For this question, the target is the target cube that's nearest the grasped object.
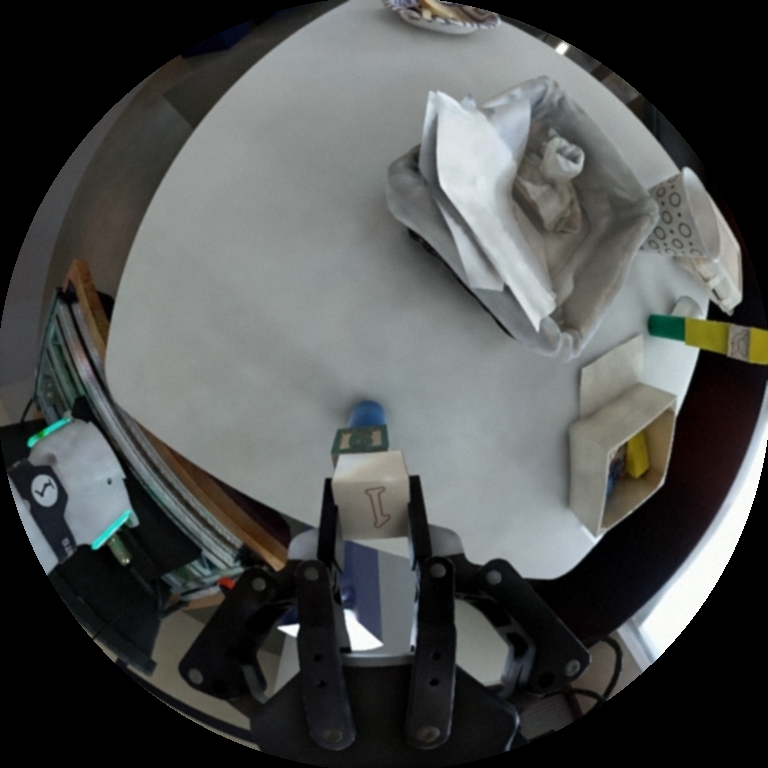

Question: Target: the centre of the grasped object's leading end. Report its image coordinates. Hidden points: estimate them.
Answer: (373, 479)
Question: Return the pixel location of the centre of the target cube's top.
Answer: (363, 475)
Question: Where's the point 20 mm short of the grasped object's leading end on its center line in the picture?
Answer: (372, 500)
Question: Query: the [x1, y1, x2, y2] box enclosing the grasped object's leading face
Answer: [339, 449, 404, 505]
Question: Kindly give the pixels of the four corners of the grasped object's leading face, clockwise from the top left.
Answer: (339, 453), (401, 449), (404, 501), (346, 505)
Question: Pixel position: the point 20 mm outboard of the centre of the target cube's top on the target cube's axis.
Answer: (362, 499)
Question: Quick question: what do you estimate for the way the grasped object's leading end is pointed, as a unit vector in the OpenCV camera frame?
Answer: [-0.02, -0.13, 0.99]
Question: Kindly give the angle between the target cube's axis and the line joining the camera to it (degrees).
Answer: 33.5
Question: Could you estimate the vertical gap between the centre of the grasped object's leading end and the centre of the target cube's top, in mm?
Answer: 3.6
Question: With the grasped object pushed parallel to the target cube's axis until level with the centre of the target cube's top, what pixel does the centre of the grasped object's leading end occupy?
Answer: (373, 475)
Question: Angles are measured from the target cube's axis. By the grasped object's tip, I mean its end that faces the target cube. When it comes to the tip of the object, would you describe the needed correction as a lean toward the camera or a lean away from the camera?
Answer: Toward
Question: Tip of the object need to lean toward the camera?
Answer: Yes
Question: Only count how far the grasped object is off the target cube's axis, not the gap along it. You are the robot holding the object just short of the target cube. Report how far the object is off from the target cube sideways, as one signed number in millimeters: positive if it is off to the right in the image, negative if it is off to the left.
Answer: +4.8 mm
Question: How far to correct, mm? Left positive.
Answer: 4.8 mm
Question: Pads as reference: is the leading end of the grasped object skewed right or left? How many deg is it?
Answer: 0.2 deg left
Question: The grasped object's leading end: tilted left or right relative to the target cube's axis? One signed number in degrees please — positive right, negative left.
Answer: +0.8
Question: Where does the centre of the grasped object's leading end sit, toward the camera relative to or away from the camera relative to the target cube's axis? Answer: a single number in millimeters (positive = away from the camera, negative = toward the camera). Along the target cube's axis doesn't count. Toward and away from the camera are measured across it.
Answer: -0.6
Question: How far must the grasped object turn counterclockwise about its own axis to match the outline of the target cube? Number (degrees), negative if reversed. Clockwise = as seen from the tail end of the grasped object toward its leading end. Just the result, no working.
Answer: +2.1
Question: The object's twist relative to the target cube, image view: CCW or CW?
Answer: CW
